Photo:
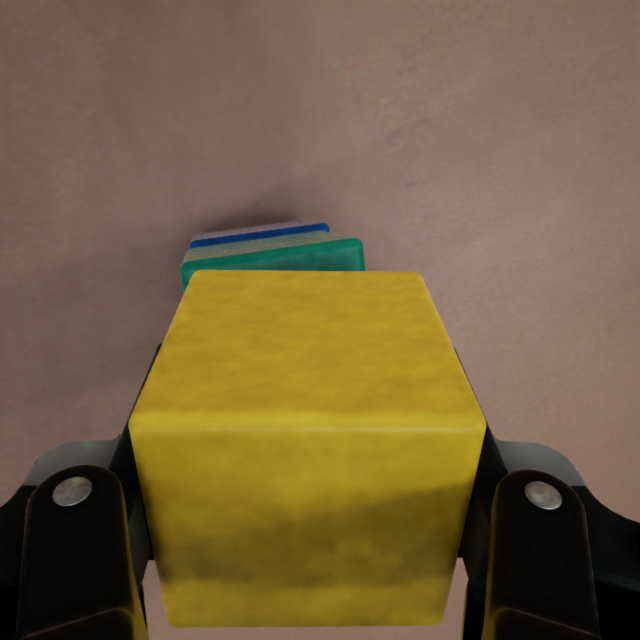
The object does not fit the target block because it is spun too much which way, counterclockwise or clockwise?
clockwise
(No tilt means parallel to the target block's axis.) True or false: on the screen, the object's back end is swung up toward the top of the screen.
False
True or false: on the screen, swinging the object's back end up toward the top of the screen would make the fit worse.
False
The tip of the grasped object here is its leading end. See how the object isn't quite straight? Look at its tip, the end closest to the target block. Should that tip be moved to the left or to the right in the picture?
Left
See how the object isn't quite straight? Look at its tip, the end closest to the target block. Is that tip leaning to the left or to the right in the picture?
Right
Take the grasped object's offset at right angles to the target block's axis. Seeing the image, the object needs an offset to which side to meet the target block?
The left
